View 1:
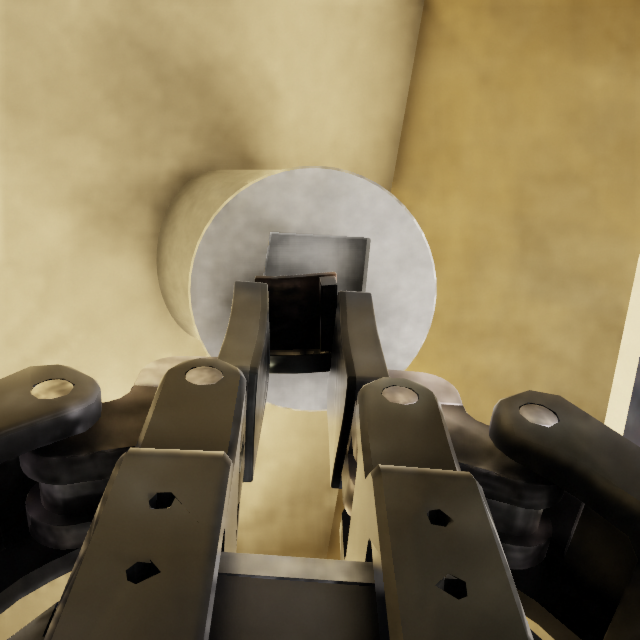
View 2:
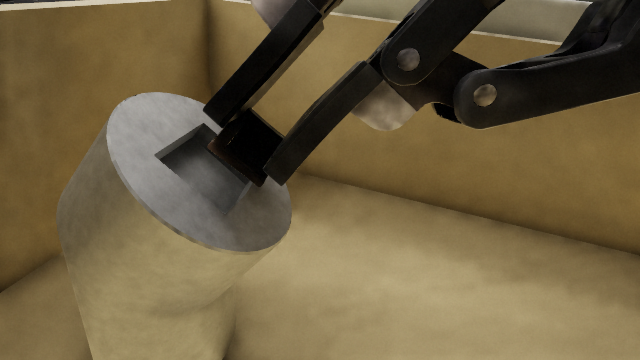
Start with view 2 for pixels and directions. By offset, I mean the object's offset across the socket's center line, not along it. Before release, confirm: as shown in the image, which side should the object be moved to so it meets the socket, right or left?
Left

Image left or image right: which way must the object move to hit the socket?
Image left

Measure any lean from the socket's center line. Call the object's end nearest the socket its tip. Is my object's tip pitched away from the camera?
No.

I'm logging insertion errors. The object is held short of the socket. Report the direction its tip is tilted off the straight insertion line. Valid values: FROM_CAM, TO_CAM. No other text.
TO_CAM

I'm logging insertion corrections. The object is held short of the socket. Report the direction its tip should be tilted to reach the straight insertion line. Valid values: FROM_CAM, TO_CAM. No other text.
FROM_CAM

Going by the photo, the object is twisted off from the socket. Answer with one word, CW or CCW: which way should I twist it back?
CW

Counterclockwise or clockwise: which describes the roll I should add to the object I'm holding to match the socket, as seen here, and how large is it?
Clockwise, 6°.

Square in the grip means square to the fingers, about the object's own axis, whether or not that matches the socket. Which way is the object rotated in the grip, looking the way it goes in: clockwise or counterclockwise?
counterclockwise

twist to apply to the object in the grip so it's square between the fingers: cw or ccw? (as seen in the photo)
cw

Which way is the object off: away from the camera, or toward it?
away

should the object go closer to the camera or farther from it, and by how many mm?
closer to the camera, 4.9 mm
